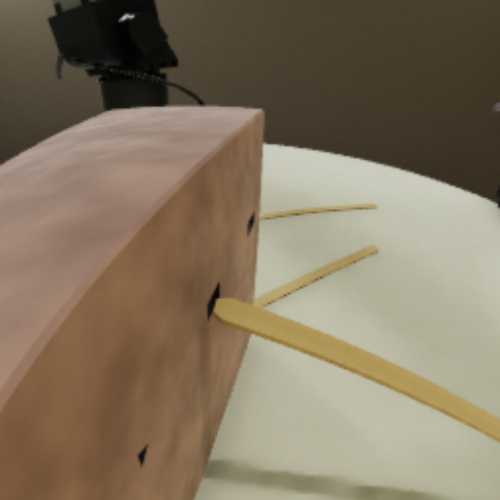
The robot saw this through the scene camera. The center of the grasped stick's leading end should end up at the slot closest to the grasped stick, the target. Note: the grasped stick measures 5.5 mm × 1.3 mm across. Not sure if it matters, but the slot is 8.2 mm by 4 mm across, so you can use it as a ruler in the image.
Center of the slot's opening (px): (213, 300)
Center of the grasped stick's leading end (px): (214, 306)
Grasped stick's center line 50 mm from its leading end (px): (431, 394)
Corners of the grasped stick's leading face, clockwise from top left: (218, 295), (212, 314), (210, 318), (216, 299)
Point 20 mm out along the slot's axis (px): (309, 319)
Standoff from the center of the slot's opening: 2.3 mm
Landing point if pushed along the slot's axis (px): (202, 304)
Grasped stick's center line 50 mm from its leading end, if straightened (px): (470, 374)
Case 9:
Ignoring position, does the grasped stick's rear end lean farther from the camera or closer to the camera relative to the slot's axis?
Farther
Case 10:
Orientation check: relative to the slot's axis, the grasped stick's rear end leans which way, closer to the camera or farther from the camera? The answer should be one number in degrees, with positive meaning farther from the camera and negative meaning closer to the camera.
15
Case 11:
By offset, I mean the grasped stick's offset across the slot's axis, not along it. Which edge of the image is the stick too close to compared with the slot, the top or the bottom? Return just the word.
bottom
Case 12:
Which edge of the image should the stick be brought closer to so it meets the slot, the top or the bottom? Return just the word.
top
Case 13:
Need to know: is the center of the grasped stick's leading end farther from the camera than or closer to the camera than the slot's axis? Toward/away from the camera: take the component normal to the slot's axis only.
Closer
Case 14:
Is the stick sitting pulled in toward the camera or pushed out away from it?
Pulled in toward the camera, 8.9 mm.
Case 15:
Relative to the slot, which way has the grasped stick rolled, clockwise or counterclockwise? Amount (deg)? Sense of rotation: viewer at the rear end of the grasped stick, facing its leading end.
Hard to tell from this view: somewhere between 5° clockwise and 26° counterclockwise. I'd look again from closer, or from another side.
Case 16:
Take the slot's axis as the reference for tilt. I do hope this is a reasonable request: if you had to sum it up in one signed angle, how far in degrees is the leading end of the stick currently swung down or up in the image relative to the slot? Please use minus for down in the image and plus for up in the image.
+8°
